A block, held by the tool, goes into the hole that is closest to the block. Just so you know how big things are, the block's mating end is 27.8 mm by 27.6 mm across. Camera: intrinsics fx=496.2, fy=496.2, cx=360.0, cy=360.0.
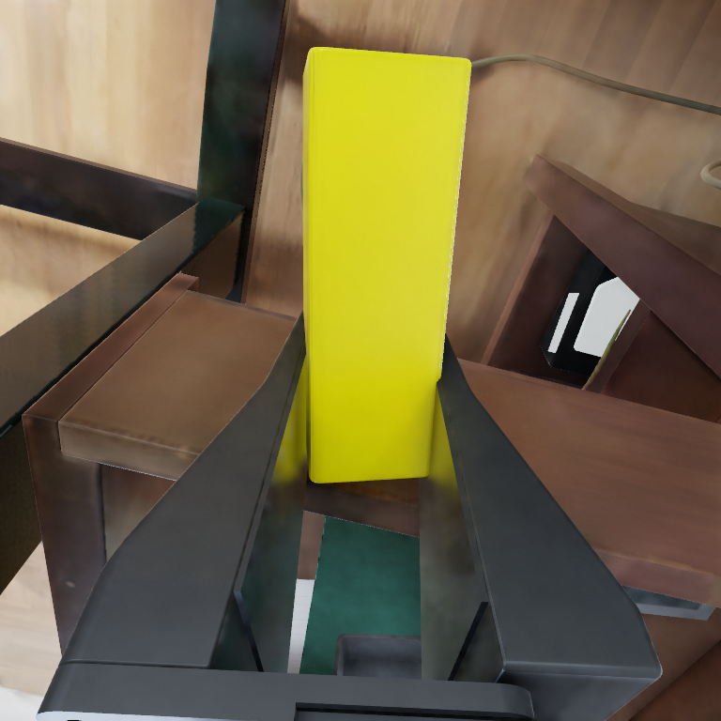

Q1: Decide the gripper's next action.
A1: Swing the block's tail end 7° left and 9° to the near side, pivoting on its leading end. Twist it 13° clockwise, as seen from its tail end. Shift the block 1.2 mm left and 6.5 mm to the near side. Then guide it straight in.

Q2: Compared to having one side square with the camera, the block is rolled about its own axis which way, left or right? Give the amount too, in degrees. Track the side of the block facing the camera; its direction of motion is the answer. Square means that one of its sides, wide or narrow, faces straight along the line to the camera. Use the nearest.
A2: right, 10°

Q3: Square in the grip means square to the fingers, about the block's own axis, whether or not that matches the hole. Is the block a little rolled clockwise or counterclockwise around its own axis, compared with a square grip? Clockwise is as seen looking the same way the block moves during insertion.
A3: counterclockwise
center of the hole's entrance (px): [380, 682]
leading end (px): [363, 448]
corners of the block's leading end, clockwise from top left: [303, 423], [404, 420], [433, 479], [309, 486]
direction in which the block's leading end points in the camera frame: [-0.04, 0.93, 0.37]
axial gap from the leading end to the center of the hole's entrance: 93.8 mm
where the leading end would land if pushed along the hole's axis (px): [381, 661]
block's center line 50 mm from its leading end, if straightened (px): [345, 249]
